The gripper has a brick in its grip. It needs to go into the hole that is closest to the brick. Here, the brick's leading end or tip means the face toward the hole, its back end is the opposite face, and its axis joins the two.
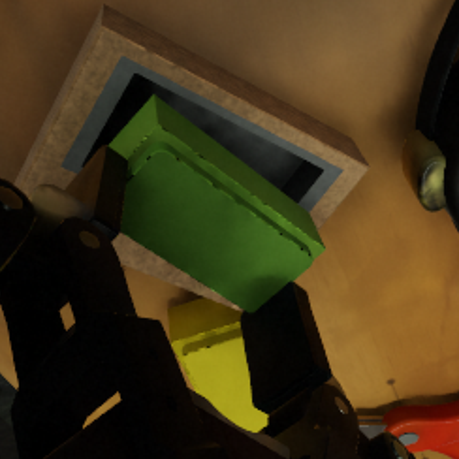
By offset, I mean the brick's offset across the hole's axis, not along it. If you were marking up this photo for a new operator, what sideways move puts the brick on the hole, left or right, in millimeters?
Right, 2.5 mm

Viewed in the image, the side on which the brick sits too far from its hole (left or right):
Left

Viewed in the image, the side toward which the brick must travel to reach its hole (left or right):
Right

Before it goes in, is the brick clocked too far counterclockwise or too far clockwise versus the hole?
clockwise

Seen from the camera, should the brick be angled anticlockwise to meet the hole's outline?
Yes

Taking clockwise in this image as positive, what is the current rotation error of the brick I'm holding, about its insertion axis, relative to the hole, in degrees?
+11°

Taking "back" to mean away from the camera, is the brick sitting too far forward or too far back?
too far back

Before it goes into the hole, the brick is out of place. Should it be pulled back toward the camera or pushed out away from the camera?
Pulled back

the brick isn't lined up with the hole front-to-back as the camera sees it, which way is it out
back, away from the camera
